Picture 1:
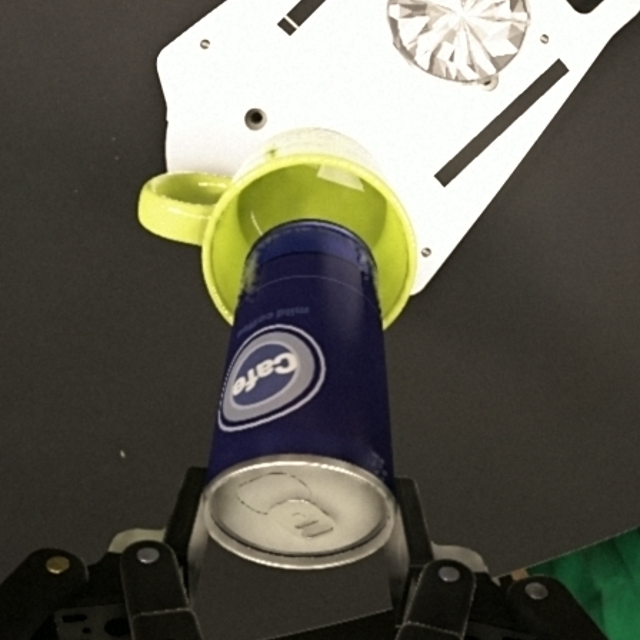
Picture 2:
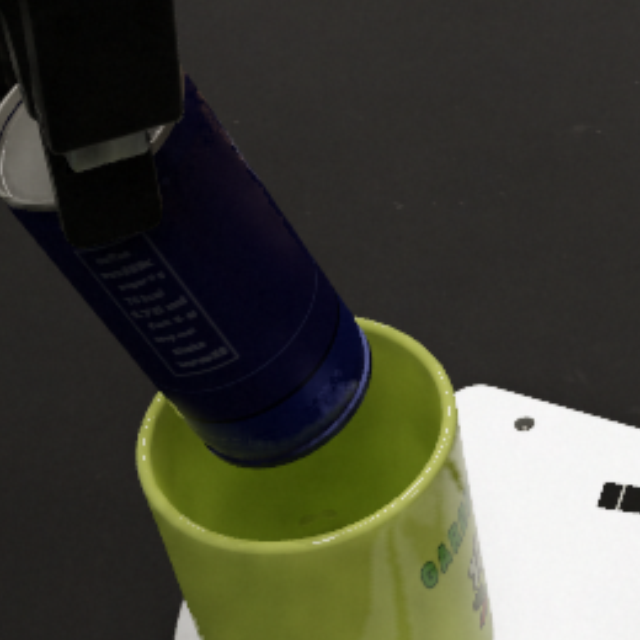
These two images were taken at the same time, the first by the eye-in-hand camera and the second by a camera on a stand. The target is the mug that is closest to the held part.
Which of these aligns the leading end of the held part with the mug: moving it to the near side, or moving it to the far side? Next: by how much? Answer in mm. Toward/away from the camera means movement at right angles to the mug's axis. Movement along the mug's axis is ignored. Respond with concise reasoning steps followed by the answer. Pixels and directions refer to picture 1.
Picture 1: leading end at (310, 275), mug at (309, 262)
Picture 2: leading end at (284, 388), mug at (294, 425)
Let g be the gap along the axis, d the offset away from picture 1's camera, and s the offset to the right in picture 1
s ≈ 0.5 mm
In picture 1 it looks 4.9 mm out along the axis: 0.33 g + 0.94 d = 4.9
In picture 2 it looks 9.8 mm out along the axis: 0.71 g - 0.14 d - 0.69 s = 9.8
Solving: g = 14.3 mm, d = 0.2 mm
Answer: Near side, 0.2 mm
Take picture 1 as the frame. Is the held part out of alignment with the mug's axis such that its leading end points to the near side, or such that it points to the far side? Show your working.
Leading end at (310, 275)
50 mm back along its center line: (305, 369)
If it were straight, that would be at (308, 333)
The difference has a component of 39.1 px to the far side
At about 2.89 px/mm, that's 39.1 / 2.89 = 13.5 mm
Its tail end leans asin(13.5 / 50) = 16° that way, so its leading end points to the near side
Answer: Near side
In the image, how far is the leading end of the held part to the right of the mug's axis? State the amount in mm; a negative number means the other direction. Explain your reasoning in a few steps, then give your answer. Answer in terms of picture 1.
Leading end at (310, 275), mug at (309, 262)
Gap along the axis ≈ 14.4 mm
Pushed straight in, it lands at (310, 262)
Its miss has a component of 1.3 px right
Scale that way ≈ 2.56 px/mm
Offset = 1.3 / 2.56 = 0.5 mm
Answer: 0.5
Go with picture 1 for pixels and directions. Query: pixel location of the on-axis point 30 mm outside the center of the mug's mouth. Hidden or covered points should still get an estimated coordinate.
(308, 290)
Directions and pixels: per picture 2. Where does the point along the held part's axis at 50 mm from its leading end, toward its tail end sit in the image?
(195, 270)
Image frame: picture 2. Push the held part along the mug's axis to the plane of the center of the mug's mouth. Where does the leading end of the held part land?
(294, 426)
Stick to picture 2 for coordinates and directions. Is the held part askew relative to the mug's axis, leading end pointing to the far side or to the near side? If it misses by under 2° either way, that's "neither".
Far side
